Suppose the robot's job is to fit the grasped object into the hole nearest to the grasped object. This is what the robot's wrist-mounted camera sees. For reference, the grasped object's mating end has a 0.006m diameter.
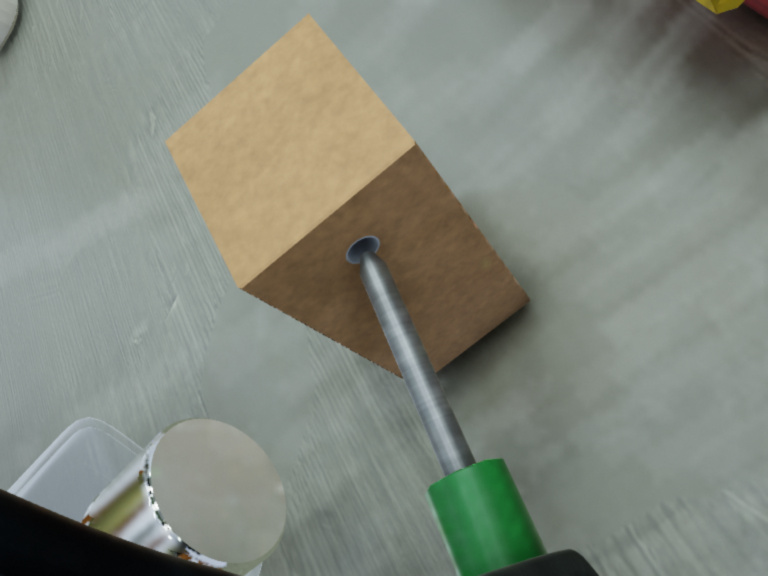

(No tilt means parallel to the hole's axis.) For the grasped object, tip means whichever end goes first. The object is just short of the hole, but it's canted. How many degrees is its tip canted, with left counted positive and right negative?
-8.9°

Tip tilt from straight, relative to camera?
5.0° toward the camera.

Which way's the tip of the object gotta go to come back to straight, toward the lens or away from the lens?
Away

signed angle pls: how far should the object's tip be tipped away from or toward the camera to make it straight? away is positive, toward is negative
+5.0°
